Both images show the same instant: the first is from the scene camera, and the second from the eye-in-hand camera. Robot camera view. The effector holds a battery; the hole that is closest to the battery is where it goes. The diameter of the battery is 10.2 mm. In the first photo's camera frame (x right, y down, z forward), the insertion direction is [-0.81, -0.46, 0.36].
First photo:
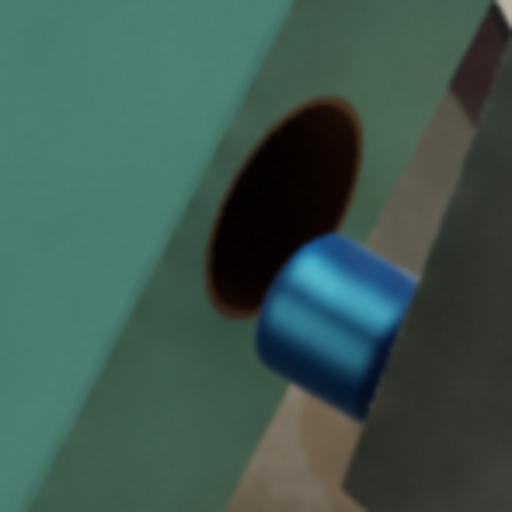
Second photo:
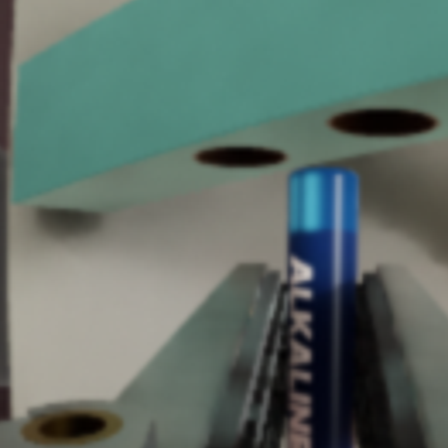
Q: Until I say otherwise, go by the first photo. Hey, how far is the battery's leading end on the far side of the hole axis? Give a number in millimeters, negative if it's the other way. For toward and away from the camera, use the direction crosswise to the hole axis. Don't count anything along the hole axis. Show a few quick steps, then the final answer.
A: The first photo: leading end at (298, 297), hole at (285, 208)
The second photo: leading end at (323, 172), hole at (383, 123)
Let g be the gap along the axis, d the offset away from the first photo's camera, and s the offset downward in the first photo
s ≈ 4.8 mm
In the first photo it looks 3.7 mm out along the axis: 0.88 g + 0.47 d = 3.7
In the second photo it looks -8.7 mm across the axis (right is positive): 0.61 d - 0.79 s = -8.7
Solving: g = 8.5 mm, d = -8.0 mm
Answer: -8.0
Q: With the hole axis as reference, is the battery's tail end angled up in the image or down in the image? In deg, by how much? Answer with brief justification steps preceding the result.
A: Leading end at (298, 297)
10 mm back along its center line: (415, 367)
If it were straight, that would be at (415, 364)
The difference has a component of 2.5 px down in the image
At about 15.15 px/mm, that's 2.5 / 15.15 = 0.2 mm
Its tail end leans asin(0.2 / 10) = 1° that way, so its leading end points up in the image
Answer: down, 1 degree
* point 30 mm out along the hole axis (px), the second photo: (382, 319)
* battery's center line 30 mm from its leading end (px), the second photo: (321, 376)
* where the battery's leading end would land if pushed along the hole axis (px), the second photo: (324, 117)
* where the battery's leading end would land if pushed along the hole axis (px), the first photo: (202, 242)
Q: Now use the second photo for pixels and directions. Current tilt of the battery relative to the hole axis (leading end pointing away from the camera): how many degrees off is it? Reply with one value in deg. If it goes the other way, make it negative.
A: -1
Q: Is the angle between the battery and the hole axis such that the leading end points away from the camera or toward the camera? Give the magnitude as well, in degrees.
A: toward, 1 degree
